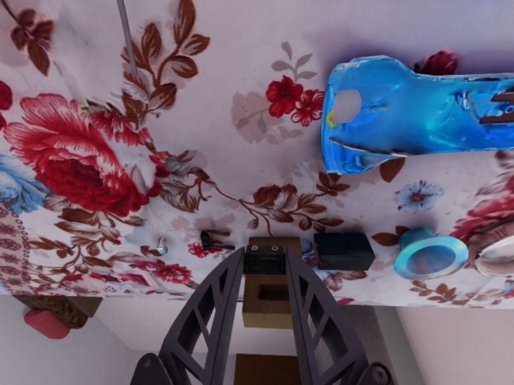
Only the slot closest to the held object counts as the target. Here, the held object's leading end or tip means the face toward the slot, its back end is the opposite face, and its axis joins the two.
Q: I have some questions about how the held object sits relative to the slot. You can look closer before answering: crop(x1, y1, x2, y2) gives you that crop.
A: crop(210, 230, 320, 340)
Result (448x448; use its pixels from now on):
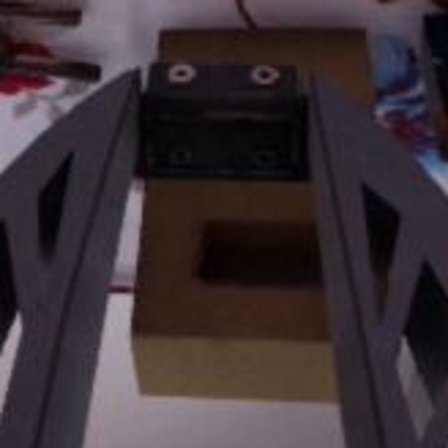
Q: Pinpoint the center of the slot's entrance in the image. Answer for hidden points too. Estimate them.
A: [267, 252]
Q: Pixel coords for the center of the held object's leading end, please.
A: [223, 159]
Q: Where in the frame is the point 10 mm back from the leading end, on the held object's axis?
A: [222, 106]
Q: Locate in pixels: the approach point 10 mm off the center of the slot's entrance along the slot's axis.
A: [268, 223]
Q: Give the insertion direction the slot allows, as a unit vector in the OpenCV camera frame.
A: [0.04, 0.77, 0.64]
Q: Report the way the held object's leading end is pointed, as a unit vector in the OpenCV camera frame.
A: [0.02, 0.91, 0.42]
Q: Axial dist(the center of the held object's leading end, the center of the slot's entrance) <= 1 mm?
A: no
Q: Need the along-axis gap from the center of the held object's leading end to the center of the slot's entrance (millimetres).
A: 36.4
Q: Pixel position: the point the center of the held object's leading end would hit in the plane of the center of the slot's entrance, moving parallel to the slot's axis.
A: [226, 276]
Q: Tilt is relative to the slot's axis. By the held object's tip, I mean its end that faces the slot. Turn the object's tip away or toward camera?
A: away
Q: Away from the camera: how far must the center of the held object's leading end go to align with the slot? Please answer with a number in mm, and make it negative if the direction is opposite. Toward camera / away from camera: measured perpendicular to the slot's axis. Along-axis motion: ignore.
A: 4.5
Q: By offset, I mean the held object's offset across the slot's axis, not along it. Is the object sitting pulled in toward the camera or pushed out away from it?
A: Pulled in toward the camera, 4.5 mm.
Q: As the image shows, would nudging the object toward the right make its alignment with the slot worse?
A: No
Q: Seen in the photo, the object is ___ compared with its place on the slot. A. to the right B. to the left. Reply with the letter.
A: B
